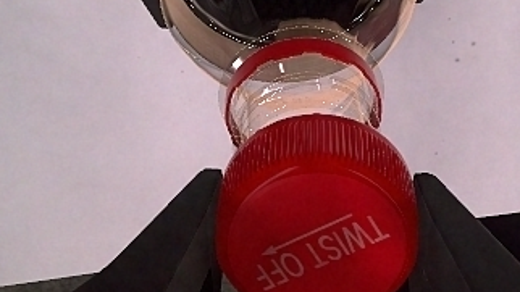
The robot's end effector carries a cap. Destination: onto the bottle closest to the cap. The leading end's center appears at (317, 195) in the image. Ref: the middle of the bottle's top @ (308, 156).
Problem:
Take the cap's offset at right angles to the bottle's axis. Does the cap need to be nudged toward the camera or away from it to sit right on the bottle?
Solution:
Away from it
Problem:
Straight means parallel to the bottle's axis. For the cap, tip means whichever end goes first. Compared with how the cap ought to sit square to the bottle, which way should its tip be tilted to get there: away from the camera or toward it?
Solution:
Toward it
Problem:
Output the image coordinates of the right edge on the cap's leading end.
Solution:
(413, 188)
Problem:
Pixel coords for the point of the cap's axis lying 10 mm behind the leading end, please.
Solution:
(317, 237)
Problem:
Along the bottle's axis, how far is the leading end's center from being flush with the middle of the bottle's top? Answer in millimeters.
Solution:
17 mm
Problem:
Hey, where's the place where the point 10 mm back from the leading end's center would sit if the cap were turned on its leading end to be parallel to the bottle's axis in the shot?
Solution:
(323, 245)
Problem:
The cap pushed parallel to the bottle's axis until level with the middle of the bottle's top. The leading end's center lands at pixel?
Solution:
(309, 126)
